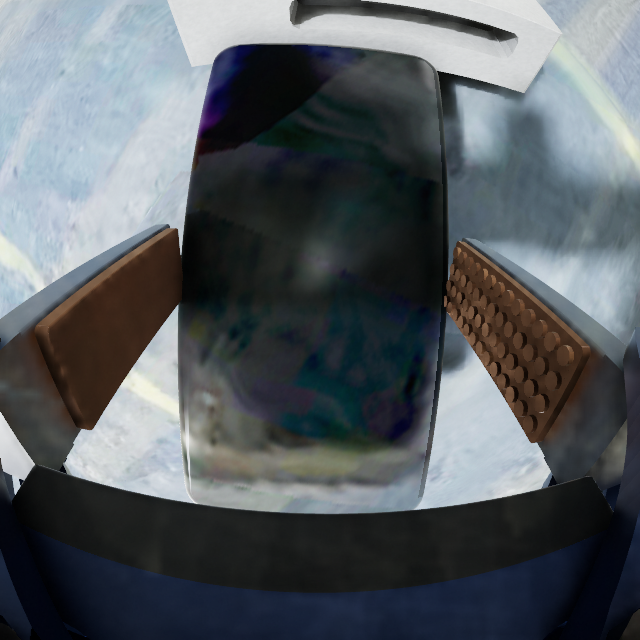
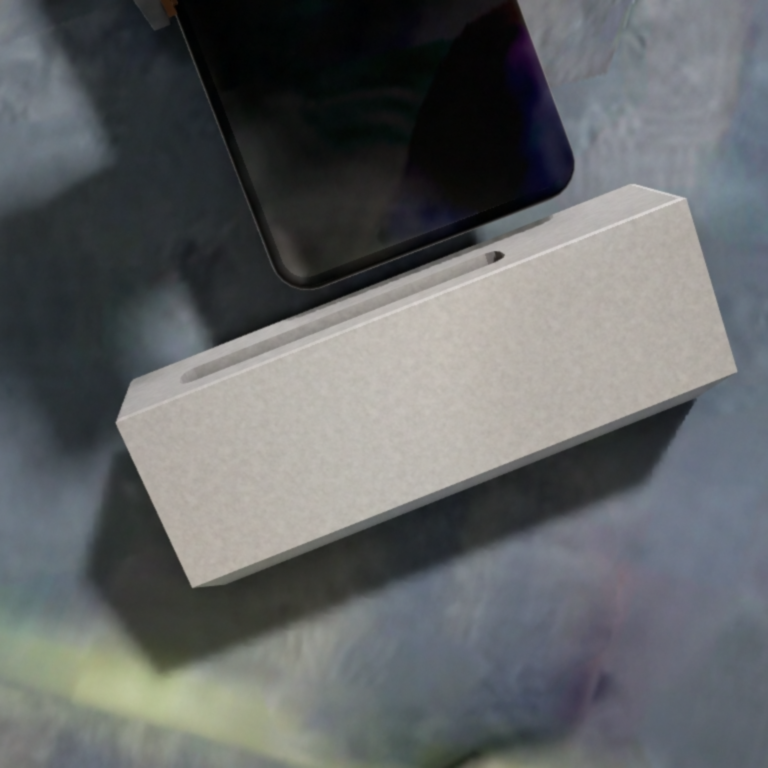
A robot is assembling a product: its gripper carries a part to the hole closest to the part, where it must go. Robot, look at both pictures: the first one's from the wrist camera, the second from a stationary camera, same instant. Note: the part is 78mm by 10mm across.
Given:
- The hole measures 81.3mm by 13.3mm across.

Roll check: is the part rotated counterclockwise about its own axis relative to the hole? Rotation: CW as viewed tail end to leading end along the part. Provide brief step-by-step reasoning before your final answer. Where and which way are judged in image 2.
Across its leading end, its midline runs from x=301, y=294 to x=568, y=193
Matched to the hole, that would run from x=301, y=294 to x=567, y=193
So it's rolled about 2° clockwise
Final answer: no
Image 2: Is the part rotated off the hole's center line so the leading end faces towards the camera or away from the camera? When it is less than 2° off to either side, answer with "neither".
towards
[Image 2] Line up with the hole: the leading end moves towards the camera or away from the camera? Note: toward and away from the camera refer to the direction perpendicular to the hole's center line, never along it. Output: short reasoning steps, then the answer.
Image 2: leading end at x=434, y=244, hole at x=341, y=316
Image 1: leading end at x=327, y=49, hole at x=410, y=22
Let g be the gap along the axis, d the offset away from image 2's camera, and s the offset to the right in image 2
s ≈ 26.9 mm
In image 2 it looks 8.0 mm out along the axis: 0.98 g + 0.21 d - 0.01 s = 8.0
In image 1 it looks 3.0 mm out along the axis: 0.49 g + 0.77 d - 0.4 s = 3.0
Solving: g = 5.3 mm, d = 14.5 mm
Final answer: towards
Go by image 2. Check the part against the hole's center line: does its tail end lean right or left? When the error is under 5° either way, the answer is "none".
none
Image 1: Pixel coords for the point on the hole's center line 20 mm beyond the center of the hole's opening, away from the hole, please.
x=418, y=51
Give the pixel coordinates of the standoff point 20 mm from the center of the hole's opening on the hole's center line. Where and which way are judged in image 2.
x=310, y=236
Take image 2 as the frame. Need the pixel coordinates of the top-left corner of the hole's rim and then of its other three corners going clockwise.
x=181, y=372, x=496, y=248, x=508, y=257, x=178, y=386
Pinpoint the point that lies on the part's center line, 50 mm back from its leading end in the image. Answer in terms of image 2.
x=361, y=49
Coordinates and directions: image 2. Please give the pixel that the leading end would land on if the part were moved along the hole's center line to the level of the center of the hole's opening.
x=442, y=264
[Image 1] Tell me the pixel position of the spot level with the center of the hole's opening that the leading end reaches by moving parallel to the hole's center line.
x=327, y=42
